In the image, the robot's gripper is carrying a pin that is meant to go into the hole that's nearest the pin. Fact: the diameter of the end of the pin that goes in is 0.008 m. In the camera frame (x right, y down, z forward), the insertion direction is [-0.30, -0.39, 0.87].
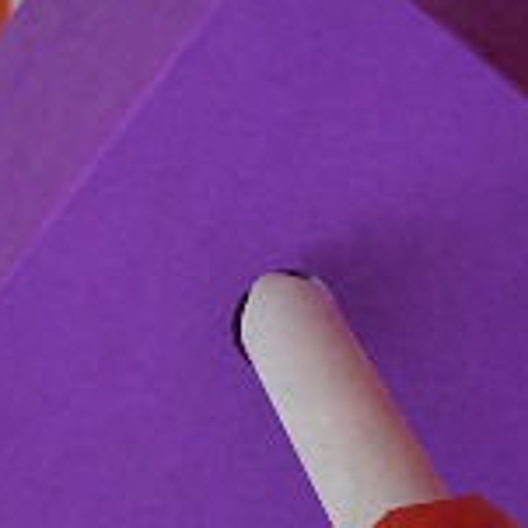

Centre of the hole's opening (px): (284, 322)
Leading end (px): (271, 291)
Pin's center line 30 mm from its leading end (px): (371, 476)
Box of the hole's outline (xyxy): [232, 270, 335, 373]
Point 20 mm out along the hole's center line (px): (363, 410)
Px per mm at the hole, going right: 11.1
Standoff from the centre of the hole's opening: 5.1 mm
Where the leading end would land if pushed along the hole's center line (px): (253, 271)
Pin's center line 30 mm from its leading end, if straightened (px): (401, 434)
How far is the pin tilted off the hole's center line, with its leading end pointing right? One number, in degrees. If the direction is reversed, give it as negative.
4
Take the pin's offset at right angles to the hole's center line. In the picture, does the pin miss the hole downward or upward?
It misses upward in the picture.
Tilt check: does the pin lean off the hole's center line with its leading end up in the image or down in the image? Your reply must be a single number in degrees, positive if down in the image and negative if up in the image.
-6
